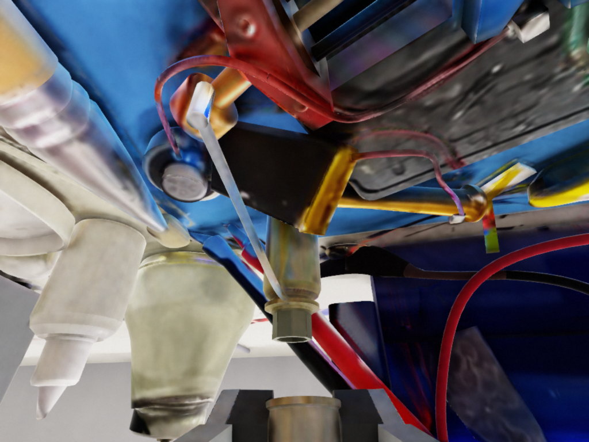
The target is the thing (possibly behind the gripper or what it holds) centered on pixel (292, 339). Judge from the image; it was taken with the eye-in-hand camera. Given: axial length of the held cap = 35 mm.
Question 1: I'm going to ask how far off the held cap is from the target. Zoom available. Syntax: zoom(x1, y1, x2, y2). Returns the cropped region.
zoom(220, 272, 390, 442)
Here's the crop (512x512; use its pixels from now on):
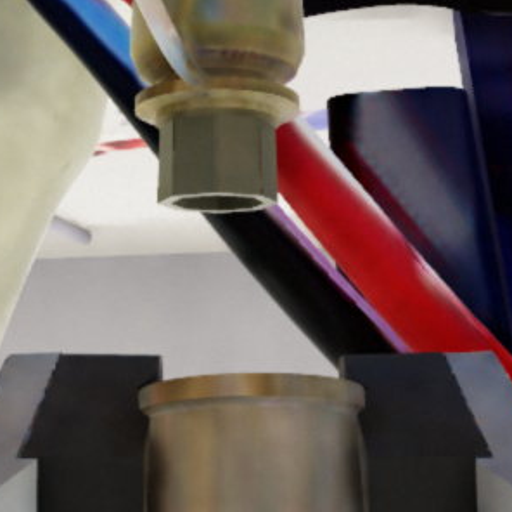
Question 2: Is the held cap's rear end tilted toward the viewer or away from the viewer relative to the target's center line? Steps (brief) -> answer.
If it were straight, the held cap would be seen about 92° from end-on
It's seen about 82° from end-on
Its rear end leans 92 - 82 = 10° toward the viewer, so its leading end points away from the viewer
So: Toward
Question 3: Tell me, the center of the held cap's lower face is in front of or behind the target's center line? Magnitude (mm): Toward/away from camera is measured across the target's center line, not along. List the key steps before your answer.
Leading end at [251, 393], target at [217, 203]
Gap along the axis ≈ 17.5 mm
Pushed straight on, it lands at [247, 179]
Its miss has a component of 23.8 px toward the viewer
Scale that way ≈ 1.67 px/mm
Offset = 23.8 / 1.67 = 14.3 mm
So: In front, 14.3 mm
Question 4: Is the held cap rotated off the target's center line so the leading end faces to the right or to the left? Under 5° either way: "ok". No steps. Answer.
ok
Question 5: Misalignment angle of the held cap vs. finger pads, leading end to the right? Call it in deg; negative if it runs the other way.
0
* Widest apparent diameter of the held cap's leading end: 224 px
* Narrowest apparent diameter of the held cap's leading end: 37 px
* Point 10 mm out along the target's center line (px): [217, 304]
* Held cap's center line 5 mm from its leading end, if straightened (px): [252, 465]
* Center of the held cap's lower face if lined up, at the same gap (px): [217, 388]
